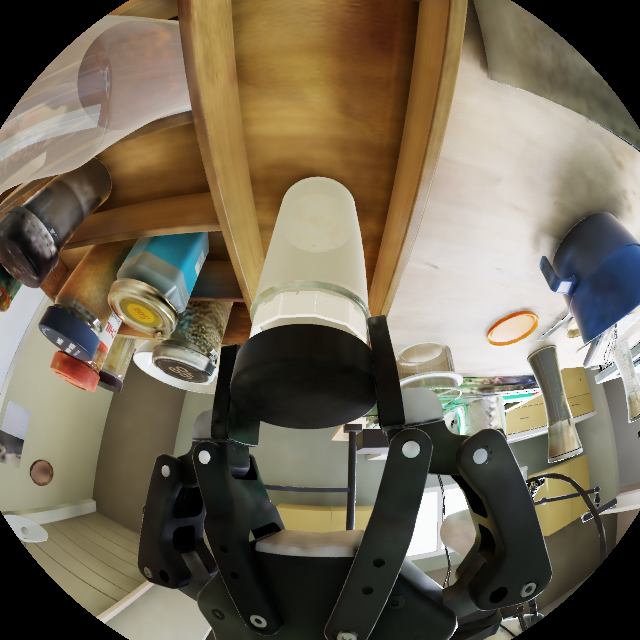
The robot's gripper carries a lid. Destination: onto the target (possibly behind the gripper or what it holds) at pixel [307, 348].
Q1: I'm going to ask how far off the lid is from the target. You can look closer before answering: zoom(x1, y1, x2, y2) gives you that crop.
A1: zoom(180, 260, 400, 480)
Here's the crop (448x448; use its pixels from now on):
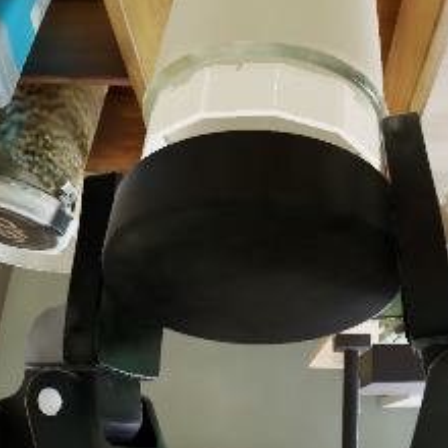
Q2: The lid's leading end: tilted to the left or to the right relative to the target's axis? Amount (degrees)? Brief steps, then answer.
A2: Leading end at [256, 226]
10 mm back along its center line: [254, 275]
If it were straight, that would be at [252, 280]
The difference has a component of 1.6 px to the right
At about 5.92 px/mm, that's 1.6 / 5.92 = 0.3 mm
Its back end leans asin(0.3 / 10) = 2° that way, so its leading end points to the left
Final answer: 2° left
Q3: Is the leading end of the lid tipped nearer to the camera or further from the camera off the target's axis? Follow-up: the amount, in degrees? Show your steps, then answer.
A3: If it were straight, the lid would be seen about 68° from end-on
It's seen about 56° from end-on
Its back end leans 68 - 56 = 12° nearer to the camera, so its leading end points further from the camera
Final answer: 12° further
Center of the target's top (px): [259, 180]
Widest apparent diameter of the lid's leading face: 284 px
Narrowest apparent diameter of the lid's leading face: 164 px
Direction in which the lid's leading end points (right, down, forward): [0.00, -0.70, 0.72]
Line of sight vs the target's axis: 62°
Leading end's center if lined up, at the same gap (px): [256, 224]
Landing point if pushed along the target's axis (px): [259, 182]
